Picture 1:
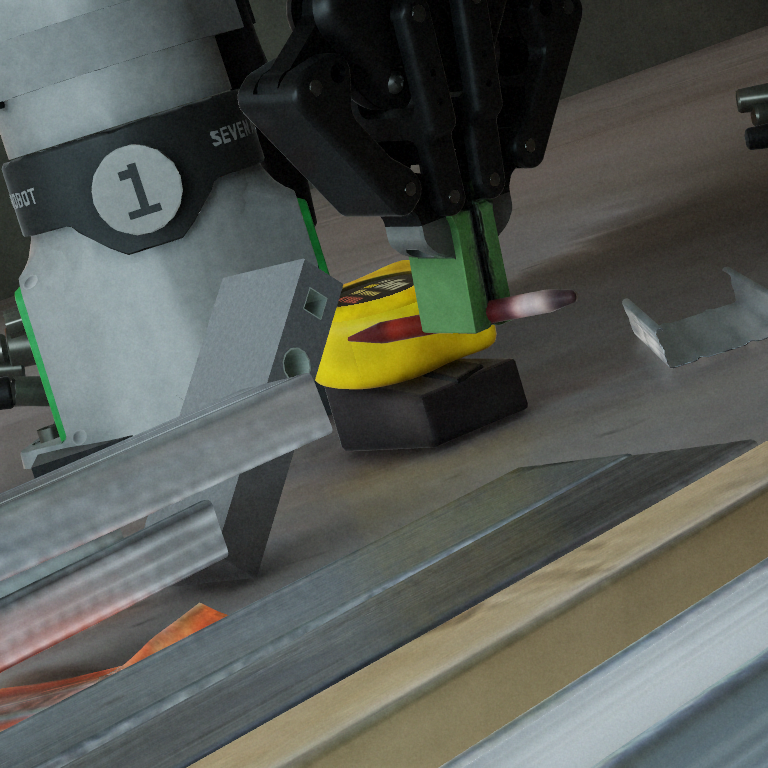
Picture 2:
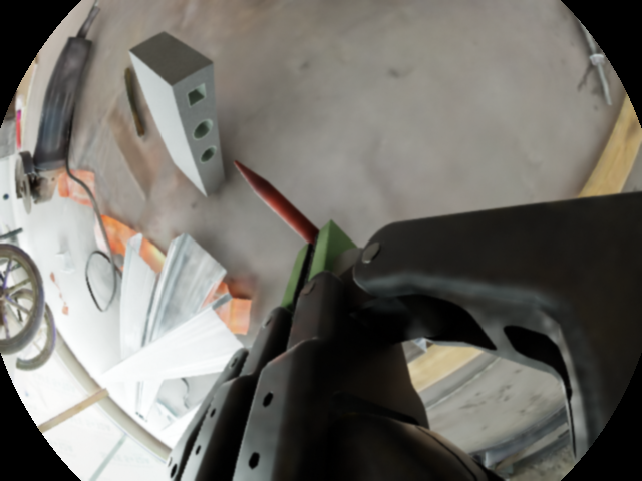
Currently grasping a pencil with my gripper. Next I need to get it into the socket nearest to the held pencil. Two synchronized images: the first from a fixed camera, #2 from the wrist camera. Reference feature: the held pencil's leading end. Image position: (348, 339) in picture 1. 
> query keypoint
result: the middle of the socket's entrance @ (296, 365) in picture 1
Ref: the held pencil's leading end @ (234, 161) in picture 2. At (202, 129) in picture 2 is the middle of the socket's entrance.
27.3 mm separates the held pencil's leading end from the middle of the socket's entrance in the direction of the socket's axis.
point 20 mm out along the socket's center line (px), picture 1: (335, 357)
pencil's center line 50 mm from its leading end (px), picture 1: (450, 319)
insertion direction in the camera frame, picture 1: [-0.66, 0.12, 0.74]
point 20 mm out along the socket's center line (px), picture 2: (228, 153)
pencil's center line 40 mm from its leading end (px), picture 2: (301, 225)
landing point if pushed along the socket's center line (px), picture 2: (197, 126)
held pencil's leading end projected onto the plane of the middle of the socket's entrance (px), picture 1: (295, 350)

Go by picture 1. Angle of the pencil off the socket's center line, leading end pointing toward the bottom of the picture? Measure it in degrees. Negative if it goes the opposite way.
0

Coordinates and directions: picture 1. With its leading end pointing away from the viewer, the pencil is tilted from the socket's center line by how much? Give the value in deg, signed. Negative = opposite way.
1

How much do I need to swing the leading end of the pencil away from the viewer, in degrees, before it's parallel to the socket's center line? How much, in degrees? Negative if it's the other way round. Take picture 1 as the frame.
-1

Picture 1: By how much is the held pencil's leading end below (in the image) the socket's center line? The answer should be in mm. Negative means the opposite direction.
-5

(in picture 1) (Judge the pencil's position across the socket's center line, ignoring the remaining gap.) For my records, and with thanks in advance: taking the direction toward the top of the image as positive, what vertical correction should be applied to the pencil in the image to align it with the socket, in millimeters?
-5 mm

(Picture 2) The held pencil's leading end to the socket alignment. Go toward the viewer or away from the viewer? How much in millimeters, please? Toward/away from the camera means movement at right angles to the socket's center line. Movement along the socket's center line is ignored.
away, 5 mm

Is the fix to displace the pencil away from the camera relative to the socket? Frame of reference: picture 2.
Yes
